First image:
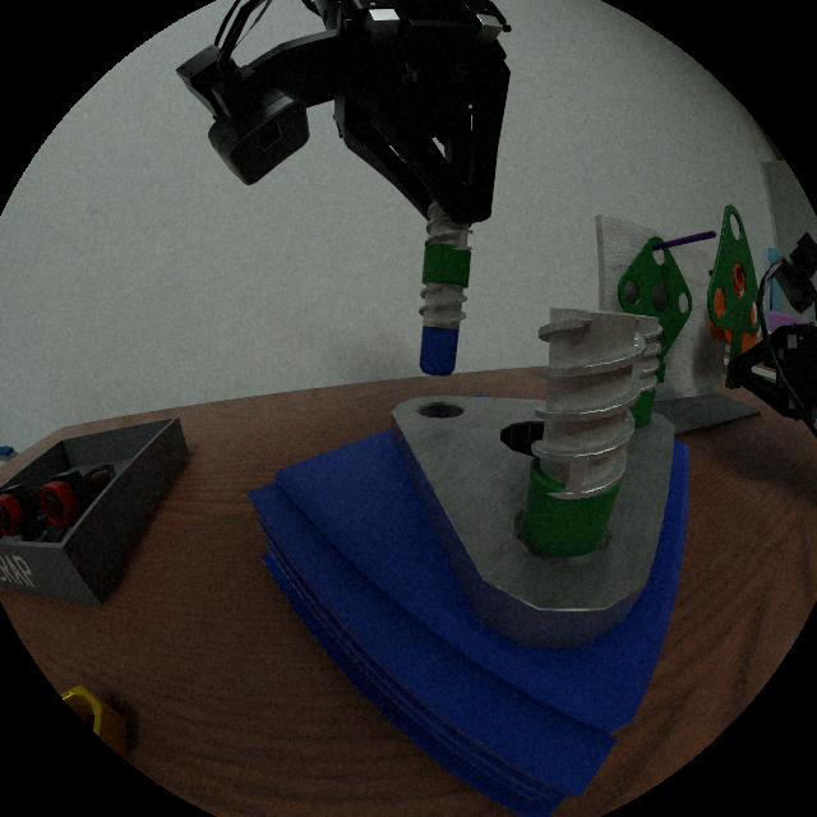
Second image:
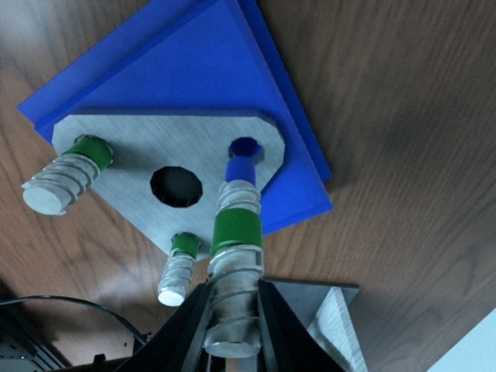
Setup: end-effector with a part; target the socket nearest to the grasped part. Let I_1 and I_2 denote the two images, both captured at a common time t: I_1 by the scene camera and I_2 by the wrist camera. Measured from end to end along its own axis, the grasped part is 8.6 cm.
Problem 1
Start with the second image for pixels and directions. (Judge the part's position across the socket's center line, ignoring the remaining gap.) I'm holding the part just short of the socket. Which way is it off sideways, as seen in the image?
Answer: Left.

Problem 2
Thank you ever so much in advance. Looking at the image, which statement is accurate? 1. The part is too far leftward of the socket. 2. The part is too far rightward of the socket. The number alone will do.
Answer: 1

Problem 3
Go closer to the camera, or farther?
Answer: Farther.

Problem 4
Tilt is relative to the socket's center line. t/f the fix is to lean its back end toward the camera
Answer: true

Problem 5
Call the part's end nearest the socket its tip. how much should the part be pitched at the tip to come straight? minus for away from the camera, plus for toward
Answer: -8°

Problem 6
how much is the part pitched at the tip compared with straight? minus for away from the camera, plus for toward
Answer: +8°
